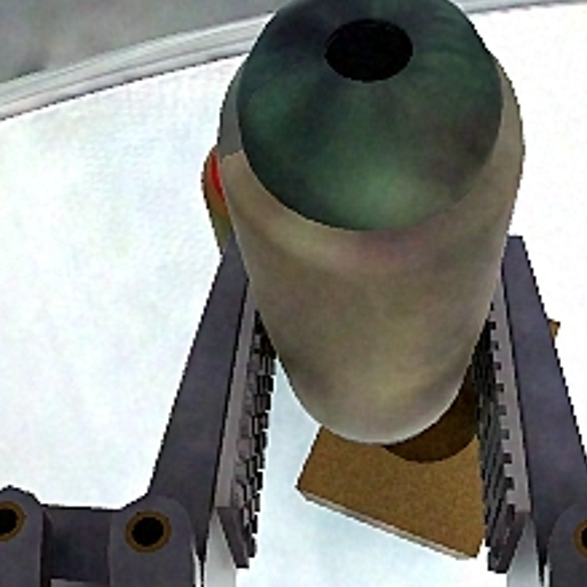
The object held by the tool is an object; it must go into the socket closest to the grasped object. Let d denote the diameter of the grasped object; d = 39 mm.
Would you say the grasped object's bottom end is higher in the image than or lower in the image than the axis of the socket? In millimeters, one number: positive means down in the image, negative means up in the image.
8.4

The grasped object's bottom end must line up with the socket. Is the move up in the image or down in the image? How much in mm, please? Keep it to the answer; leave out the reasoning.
8.4 mm up

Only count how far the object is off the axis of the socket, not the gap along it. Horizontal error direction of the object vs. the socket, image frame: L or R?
L

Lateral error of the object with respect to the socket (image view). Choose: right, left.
Left

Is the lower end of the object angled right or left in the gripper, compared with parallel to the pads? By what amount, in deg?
0.8° right

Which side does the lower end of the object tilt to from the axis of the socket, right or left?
Right

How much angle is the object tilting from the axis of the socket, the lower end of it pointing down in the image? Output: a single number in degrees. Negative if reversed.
-0.3

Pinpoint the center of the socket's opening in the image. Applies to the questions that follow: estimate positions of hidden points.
(424, 401)

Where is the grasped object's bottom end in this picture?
(376, 363)

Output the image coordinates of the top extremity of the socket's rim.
(423, 342)

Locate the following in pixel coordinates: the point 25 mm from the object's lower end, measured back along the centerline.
(375, 331)

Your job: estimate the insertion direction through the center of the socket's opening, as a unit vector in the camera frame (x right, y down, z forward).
[-0.05, 0.25, 0.97]

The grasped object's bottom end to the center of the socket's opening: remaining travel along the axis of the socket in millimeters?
Can't tell exactly when looking along the axis: roughly 75 to 102 mm. A look from the side would settle it.

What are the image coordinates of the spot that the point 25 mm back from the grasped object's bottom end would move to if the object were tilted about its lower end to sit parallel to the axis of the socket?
(378, 331)

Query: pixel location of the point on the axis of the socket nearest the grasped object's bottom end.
(452, 329)
